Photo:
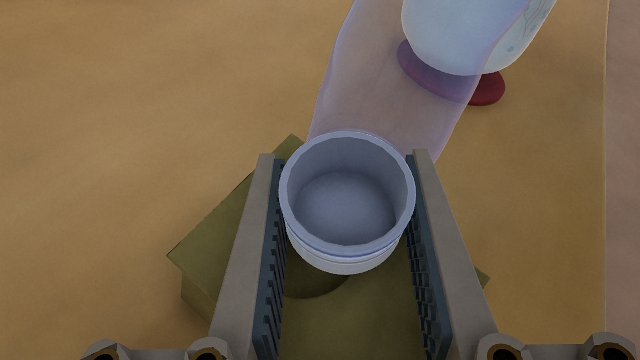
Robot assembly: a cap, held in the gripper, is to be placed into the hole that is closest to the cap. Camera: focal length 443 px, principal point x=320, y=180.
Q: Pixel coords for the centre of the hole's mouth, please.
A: x=302, y=238

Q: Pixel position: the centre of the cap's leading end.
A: x=343, y=219

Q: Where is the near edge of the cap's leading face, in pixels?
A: x=342, y=276

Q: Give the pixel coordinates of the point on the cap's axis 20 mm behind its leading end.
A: x=346, y=189

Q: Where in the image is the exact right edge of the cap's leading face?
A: x=400, y=221

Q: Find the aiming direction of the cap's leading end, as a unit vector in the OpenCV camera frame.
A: [0.00, 0.46, 0.89]

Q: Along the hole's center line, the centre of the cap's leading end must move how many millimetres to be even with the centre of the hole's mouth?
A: 13 mm

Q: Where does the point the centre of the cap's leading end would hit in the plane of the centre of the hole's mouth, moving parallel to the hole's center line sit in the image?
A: x=341, y=234

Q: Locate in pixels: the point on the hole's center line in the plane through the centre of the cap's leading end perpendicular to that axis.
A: x=301, y=224

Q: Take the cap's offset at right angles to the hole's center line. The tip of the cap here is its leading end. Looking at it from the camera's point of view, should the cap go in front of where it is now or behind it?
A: front

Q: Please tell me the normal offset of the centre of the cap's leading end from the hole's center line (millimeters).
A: 12 mm
